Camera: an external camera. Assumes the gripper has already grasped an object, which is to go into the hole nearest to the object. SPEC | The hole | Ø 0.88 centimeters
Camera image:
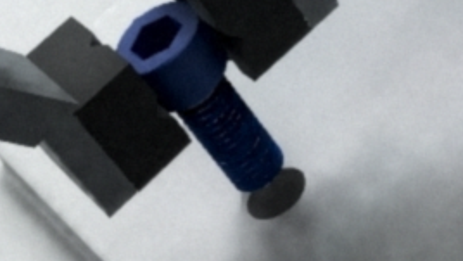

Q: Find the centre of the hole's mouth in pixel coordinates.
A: (275, 193)
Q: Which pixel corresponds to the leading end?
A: (259, 170)
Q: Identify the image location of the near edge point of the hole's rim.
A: (288, 208)
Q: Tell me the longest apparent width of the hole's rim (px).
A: 65
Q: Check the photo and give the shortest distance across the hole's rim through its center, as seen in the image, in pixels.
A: 39
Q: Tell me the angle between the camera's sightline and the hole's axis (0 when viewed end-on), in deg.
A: 53
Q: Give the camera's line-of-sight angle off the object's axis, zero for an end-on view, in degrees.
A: 50
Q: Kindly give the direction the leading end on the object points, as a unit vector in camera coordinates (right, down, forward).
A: [0.53, 0.60, 0.60]
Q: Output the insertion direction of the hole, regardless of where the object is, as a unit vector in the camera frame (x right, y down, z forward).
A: [0.56, 0.63, 0.54]
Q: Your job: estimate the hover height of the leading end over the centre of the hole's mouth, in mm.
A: 2
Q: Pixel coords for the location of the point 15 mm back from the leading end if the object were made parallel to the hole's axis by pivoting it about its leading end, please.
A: (203, 97)
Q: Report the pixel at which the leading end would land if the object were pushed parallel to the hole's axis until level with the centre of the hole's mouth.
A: (267, 180)
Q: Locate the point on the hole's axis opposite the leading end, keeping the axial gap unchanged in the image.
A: (267, 182)
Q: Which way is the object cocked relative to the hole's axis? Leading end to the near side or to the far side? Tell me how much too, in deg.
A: 4 degrees to the far side
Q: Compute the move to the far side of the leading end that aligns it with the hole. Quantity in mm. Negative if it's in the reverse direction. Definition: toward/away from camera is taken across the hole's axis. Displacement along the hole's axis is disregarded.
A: -3
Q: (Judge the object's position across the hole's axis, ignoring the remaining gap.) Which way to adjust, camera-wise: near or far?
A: Near.
